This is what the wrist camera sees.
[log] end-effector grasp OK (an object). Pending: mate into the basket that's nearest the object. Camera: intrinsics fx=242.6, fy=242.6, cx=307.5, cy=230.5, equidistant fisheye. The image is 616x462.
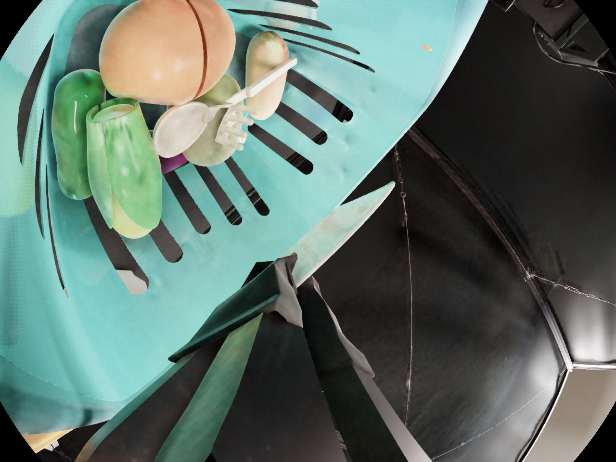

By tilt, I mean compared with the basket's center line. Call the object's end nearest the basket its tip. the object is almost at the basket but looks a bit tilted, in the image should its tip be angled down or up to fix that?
its tip should be angled down.
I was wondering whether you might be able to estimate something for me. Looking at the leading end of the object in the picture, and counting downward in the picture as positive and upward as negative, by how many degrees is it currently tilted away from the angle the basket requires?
-3°
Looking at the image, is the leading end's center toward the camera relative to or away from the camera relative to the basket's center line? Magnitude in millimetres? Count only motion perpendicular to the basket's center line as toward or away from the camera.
Hard to tell from this view: somewhere between 13.0 mm toward and 5.0 mm away. I'd look again from closer, or from another side.
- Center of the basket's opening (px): (314, 207)
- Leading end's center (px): (298, 244)
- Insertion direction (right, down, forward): [-0.72, -0.69, 0.04]
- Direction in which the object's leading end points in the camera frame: [-0.68, -0.73, 0.04]
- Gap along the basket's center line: 6.9 mm
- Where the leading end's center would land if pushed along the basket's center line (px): (287, 233)
